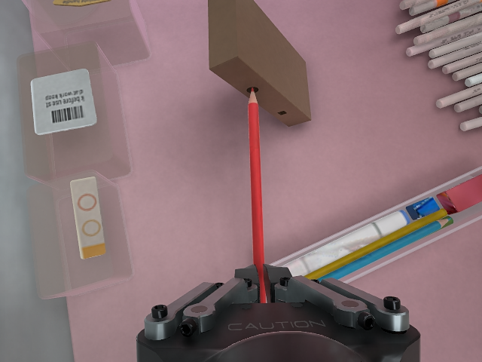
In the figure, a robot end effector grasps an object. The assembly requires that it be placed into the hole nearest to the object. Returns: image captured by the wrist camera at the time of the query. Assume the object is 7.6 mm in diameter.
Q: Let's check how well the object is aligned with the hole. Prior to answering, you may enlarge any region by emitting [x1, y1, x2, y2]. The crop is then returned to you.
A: [190, 50, 290, 150]
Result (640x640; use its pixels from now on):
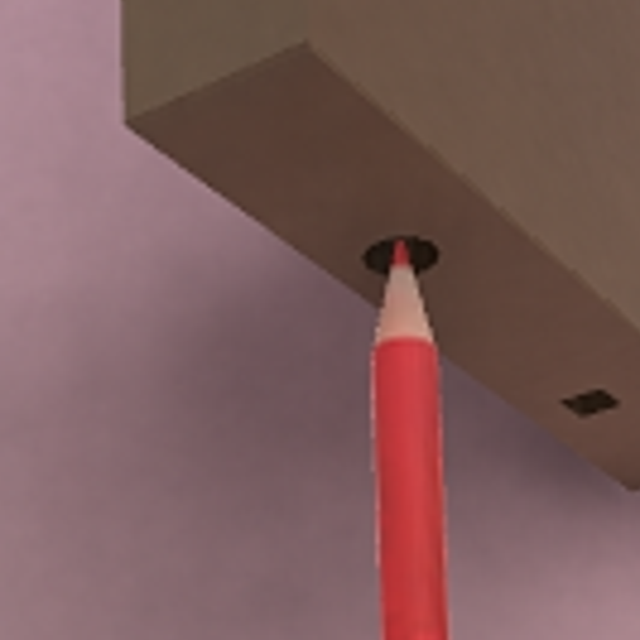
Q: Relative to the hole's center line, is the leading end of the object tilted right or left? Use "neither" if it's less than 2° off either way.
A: neither
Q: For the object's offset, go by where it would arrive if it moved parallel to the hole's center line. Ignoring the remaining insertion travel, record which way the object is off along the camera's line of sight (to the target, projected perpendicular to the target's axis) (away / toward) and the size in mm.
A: Toward, 6.7 mm
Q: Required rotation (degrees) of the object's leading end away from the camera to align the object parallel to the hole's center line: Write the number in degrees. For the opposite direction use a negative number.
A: 4
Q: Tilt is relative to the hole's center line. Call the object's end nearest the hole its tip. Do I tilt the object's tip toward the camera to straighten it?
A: No.
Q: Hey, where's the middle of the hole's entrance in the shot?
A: (401, 257)
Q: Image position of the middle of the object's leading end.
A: (400, 242)
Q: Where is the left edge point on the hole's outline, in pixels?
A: (361, 259)
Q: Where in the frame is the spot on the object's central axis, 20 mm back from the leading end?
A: (406, 407)
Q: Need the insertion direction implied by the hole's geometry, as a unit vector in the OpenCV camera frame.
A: [-0.04, -0.97, 0.25]
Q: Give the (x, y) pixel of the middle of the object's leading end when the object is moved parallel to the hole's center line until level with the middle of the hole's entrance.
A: (399, 227)
